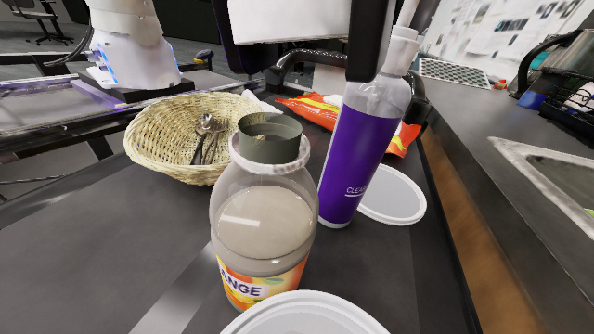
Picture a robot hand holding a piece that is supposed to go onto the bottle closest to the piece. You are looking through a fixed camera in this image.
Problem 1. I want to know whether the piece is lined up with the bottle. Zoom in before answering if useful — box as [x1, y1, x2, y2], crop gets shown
[120, 0, 430, 310]
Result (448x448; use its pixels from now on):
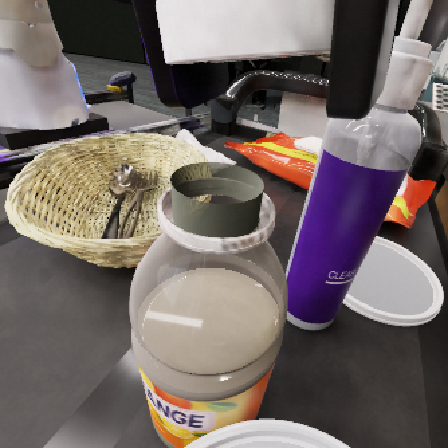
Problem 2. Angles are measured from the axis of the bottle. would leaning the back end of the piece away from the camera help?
no
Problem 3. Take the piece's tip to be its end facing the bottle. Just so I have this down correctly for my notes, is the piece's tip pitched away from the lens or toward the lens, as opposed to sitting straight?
Toward
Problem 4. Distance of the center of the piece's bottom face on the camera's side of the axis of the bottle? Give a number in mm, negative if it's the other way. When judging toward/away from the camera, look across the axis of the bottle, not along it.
7
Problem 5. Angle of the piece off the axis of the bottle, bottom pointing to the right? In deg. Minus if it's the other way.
11
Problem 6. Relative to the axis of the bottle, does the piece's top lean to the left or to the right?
Left
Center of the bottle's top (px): (219, 203)
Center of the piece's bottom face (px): (256, 58)
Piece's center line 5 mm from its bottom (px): (255, 26)
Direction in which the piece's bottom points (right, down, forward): [0.06, 0.83, 0.55]
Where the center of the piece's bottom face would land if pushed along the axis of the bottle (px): (238, 218)
